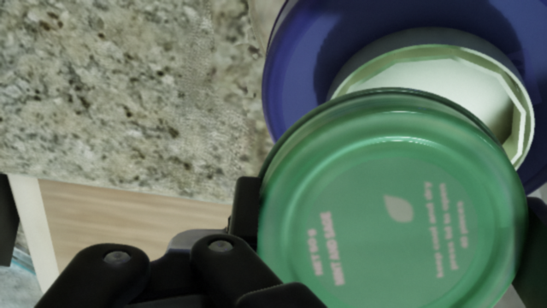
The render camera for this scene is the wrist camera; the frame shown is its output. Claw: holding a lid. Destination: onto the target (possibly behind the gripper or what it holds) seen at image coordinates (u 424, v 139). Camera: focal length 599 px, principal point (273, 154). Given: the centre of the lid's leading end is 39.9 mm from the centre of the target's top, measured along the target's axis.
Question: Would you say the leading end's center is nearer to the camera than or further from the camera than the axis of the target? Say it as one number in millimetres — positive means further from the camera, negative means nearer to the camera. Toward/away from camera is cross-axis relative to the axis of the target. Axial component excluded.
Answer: -4.5

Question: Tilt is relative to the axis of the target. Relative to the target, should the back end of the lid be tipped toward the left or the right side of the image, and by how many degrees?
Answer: Toward the left side, 9 degrees

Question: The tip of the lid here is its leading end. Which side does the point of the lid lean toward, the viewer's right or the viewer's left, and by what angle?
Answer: The viewer's left, 9°
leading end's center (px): (382, 215)

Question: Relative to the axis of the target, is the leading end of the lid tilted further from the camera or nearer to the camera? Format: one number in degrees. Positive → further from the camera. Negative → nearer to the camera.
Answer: 18
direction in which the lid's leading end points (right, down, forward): [0.02, -0.33, 0.95]
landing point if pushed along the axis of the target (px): (381, 131)
